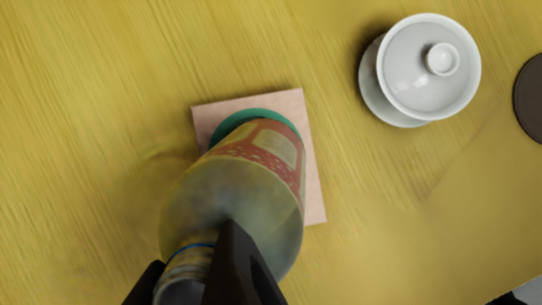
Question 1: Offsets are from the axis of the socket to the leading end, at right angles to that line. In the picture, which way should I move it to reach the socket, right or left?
left

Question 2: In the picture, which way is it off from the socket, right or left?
right

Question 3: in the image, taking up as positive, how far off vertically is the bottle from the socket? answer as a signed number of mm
-2 mm

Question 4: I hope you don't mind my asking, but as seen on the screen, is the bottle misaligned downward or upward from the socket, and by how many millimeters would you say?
Downward, 2 mm

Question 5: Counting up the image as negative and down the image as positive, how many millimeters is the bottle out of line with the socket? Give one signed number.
+2 mm

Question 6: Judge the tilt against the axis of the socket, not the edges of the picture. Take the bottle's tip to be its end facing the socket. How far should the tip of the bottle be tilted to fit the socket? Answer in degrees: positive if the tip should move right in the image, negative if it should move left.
-9°

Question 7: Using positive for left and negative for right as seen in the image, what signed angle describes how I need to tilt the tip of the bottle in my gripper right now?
9°

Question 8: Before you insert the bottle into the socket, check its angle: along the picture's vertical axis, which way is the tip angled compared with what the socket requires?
Up

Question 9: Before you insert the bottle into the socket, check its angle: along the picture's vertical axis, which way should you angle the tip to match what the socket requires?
Down

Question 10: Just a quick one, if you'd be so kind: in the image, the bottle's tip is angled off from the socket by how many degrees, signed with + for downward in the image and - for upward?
-14°
